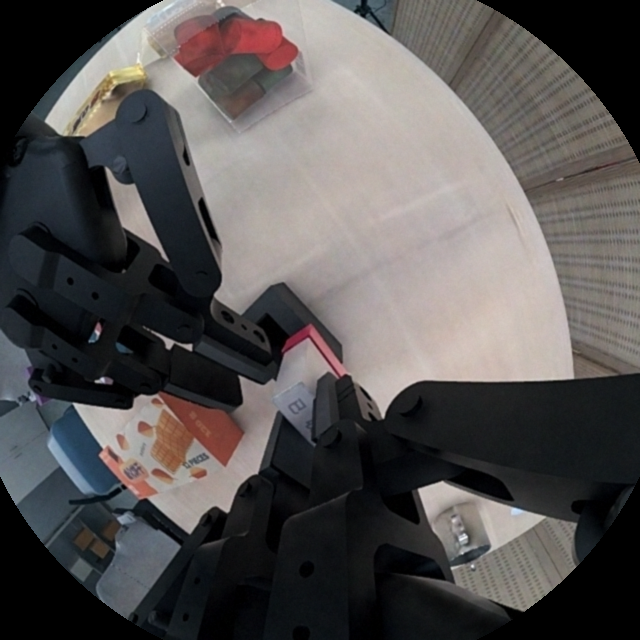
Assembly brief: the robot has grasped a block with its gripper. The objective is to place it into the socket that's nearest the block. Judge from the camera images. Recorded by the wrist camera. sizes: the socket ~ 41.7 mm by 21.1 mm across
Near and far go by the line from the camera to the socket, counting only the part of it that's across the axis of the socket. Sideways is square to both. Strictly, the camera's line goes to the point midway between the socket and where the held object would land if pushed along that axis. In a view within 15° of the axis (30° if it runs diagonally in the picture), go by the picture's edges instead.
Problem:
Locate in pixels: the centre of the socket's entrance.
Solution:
(277, 345)
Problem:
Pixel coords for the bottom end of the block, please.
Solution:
(318, 357)
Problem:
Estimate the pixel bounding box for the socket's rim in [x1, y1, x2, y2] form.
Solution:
[246, 311, 310, 376]
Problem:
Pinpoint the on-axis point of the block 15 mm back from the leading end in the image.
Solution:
(317, 368)
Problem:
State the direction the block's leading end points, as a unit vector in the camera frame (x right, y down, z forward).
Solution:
[0.01, -0.21, 0.98]
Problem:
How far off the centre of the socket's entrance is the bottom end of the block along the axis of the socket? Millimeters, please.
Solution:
17.2 mm
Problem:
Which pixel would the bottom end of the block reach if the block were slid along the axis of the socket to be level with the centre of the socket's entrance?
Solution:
(320, 348)
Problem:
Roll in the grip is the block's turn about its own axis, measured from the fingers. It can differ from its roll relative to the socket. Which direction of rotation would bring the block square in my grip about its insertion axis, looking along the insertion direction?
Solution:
Counterclockwise
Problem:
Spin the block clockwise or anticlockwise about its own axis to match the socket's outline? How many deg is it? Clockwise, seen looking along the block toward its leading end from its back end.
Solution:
7° anticlockwise
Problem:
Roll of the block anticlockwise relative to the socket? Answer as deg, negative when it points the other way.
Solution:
-7
